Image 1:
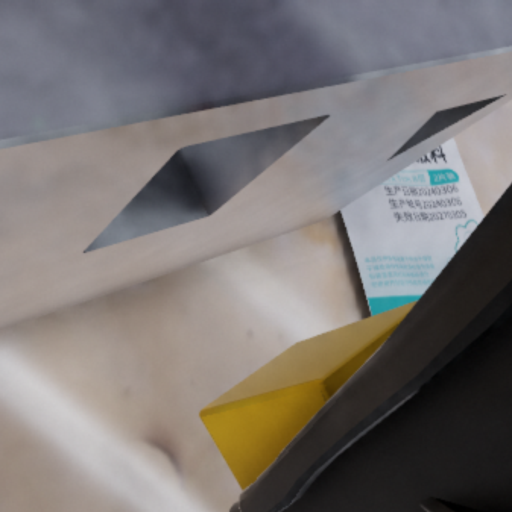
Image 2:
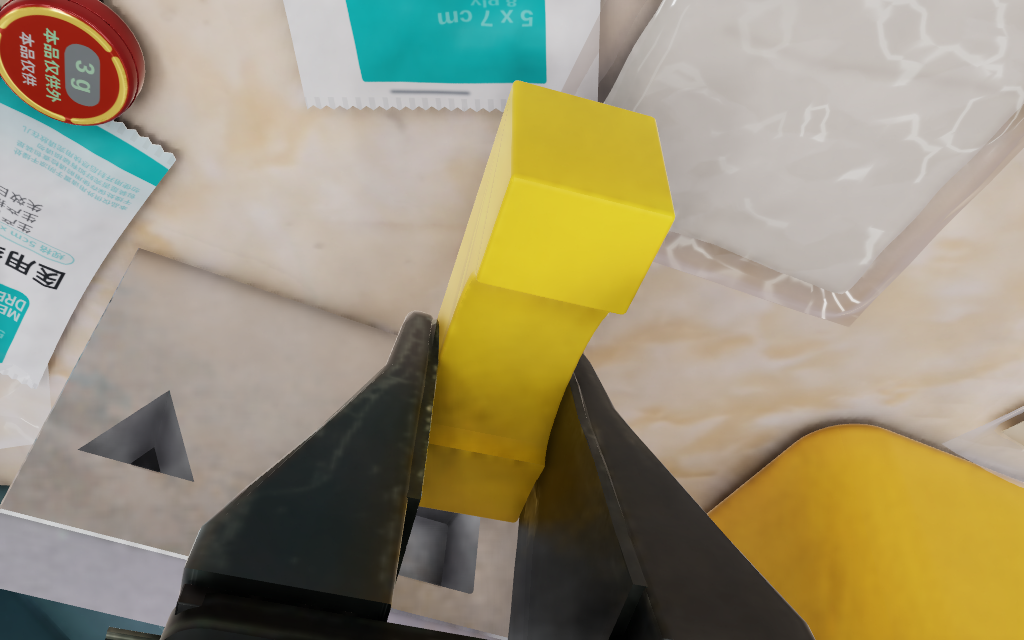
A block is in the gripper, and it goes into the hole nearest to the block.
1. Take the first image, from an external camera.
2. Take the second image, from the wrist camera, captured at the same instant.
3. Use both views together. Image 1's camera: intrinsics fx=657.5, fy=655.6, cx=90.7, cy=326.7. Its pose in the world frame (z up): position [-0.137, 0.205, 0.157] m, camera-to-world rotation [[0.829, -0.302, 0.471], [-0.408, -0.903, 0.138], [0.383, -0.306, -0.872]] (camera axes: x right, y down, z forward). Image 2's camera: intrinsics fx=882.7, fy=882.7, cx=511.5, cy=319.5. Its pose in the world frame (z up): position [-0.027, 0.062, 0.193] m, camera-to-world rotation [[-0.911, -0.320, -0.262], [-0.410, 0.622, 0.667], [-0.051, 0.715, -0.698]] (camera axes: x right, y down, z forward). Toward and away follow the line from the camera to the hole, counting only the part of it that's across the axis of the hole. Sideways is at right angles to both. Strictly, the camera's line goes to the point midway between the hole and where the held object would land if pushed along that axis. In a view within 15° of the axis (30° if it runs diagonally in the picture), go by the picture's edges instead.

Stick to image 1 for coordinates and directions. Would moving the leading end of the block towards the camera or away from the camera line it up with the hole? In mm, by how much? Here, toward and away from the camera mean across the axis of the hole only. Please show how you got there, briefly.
Image 1: leading end at (305, 357), hole at (198, 188)
Image 2: leading end at (461, 459), hole at (424, 518)
Let g be the gap along the axis, d the offset away from image 1's camera, and s the offset to the right in image 1
s ≈ 2.9 mm
In image 1 it looks 26.7 mm out along the axis: 0.97 g + 0.25 d = 26.7
In image 2 it looks -0.9 mm across the axis (right is positive): -0.92 d - 0.38 s = -0.9
Solving: g = 27.6 mm, d = -0.2 mm
Answer: away, 0.2 mm
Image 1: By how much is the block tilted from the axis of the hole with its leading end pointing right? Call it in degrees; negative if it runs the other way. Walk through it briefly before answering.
Leading end at (305, 357)
10 mm back along its center line: (343, 421)
If it were straight, that would be at (339, 425)
The difference has a component of 5.5 px right
At about 7.79 px/mm, that's 5.5 / 7.79 = 0.7 mm
Its back end leans asin(0.7 / 10) = 4° that way, so its leading end points left
Answer: -4
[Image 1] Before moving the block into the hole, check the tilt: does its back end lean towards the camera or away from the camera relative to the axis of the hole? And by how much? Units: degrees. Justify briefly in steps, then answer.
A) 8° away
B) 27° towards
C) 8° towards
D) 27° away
If it were straight, the block would be seen about 92° from end-on
It's seen about 100° from end-on
Its back end leans 100 - 92 = 8° away from the camera, so its leading end points towards the camera
Answer: A
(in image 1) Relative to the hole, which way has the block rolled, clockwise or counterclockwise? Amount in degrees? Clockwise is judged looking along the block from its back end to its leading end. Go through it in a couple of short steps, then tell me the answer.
Across its leading end, its midline runs from (248, 398) to (356, 320)
Matched to the hole, that would run from (250, 397) to (354, 321)
So it's rolled about 2° counterclockwise
Answer: counterclockwise, 2°
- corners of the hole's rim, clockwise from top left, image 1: (180, 147), (333, 113), (210, 215), (81, 254)
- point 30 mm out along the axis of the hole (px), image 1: (293, 381)
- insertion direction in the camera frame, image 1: [-0.41, -0.90, 0.14]
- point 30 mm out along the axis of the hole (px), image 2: (475, 447)
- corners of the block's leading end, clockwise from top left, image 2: (410, 398), (517, 419), (516, 525), (397, 504)
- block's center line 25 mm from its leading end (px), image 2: (494, 377)
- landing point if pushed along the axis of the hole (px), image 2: (414, 524)
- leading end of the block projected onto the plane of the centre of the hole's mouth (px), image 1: (216, 178)
